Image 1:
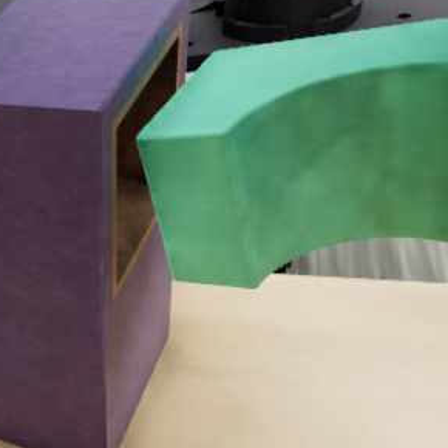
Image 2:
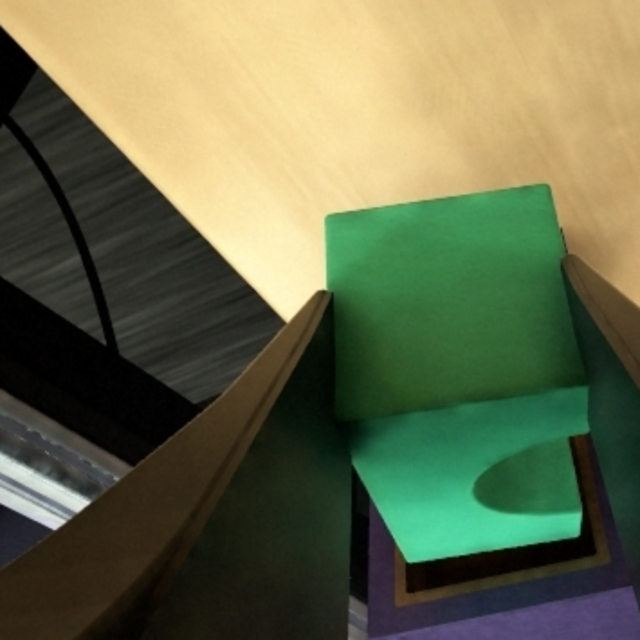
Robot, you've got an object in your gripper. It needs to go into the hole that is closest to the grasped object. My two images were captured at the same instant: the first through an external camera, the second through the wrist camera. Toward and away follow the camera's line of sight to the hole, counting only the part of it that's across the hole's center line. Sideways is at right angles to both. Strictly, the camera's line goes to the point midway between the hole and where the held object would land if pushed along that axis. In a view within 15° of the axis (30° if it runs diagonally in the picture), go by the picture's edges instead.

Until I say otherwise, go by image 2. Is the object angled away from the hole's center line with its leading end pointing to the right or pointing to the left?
Left
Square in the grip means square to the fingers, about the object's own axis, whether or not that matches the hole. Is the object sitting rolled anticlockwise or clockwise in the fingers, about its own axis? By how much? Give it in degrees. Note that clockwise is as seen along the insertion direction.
0 degrees
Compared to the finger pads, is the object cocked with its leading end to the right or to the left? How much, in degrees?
Left, 1 degree
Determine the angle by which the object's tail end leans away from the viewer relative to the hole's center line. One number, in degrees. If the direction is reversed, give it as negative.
-16
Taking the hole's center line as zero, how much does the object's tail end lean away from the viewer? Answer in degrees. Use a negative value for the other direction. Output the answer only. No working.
-16
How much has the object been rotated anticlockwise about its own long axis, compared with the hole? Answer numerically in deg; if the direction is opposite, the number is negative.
1
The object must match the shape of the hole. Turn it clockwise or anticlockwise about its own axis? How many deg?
Clockwise, 1 degree
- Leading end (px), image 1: (192, 166)
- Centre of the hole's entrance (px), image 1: (147, 162)
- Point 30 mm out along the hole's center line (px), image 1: (299, 178)
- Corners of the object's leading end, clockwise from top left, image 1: (212, 50), (240, 189), (171, 282), (132, 137)
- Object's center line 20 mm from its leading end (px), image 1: (293, 164)
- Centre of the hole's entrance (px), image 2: (491, 490)
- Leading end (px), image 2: (483, 468)
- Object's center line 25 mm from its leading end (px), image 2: (474, 423)
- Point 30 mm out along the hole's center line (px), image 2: (457, 412)
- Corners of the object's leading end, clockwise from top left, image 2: (395, 405), (550, 382), (580, 537), (407, 564)
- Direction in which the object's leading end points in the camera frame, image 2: [0.06, 0.56, 0.82]
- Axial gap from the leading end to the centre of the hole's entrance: 9.5 mm
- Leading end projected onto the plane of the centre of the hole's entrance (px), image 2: (493, 490)
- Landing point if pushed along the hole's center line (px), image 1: (147, 162)
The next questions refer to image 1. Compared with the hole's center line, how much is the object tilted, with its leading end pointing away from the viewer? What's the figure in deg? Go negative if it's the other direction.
15
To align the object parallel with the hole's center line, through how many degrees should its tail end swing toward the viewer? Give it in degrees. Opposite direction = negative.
-15
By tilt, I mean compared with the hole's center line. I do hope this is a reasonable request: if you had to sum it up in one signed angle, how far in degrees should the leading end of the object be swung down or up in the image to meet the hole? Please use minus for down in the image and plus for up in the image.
+7°
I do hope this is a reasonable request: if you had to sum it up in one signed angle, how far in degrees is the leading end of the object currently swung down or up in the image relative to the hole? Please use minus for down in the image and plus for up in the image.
-7°
